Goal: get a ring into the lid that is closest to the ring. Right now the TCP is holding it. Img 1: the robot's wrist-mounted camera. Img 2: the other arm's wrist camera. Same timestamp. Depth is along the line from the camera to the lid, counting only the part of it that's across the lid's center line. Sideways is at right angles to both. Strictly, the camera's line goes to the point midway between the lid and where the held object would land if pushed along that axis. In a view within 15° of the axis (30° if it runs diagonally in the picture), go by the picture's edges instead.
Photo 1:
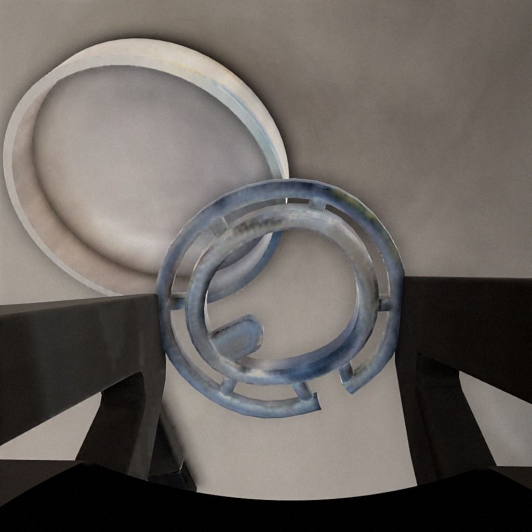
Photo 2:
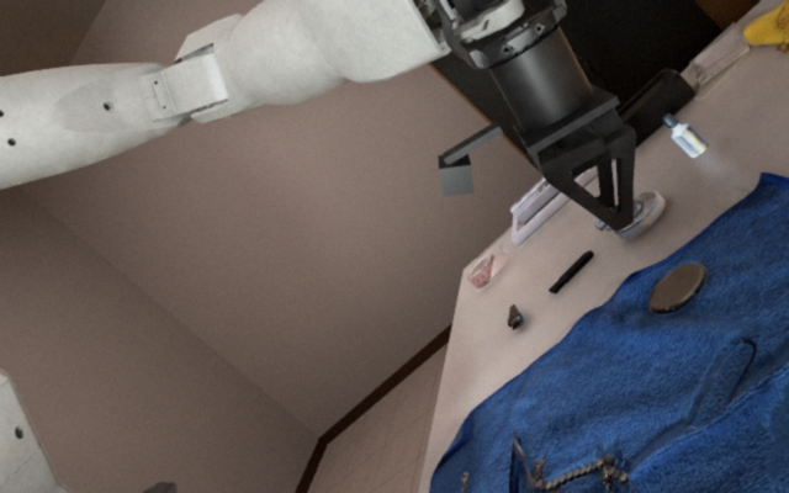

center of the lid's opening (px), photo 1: [143, 198]
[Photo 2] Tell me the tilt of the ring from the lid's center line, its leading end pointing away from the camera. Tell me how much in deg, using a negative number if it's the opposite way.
6
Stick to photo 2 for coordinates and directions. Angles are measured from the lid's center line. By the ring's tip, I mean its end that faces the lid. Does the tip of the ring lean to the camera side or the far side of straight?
It leans to the far side, by 6°.
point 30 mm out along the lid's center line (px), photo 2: [608, 187]
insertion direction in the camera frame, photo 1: [0.12, -0.59, 0.80]
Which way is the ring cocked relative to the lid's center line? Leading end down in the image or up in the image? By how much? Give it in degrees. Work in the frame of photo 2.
down, 14 degrees
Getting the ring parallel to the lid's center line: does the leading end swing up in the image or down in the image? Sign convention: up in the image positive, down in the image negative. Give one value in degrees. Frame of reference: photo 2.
14
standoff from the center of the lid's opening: 1.3 cm
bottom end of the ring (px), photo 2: [620, 217]
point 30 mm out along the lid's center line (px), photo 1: [77, 316]
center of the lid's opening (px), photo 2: [633, 211]
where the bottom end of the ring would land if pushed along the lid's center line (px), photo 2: [631, 228]
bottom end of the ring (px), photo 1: [284, 303]
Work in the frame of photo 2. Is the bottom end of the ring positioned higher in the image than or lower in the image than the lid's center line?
lower
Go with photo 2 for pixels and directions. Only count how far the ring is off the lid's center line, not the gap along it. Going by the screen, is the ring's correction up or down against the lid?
The correction is up on the screen.
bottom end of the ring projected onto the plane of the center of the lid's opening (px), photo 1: [291, 255]
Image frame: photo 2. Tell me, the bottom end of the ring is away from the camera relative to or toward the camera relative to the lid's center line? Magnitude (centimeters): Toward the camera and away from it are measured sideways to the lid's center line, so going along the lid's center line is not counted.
toward, 2.5 cm
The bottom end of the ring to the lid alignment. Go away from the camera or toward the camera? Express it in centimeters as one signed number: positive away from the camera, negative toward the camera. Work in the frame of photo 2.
2.5
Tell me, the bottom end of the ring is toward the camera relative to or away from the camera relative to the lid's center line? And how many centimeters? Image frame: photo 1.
away, 0.1 cm
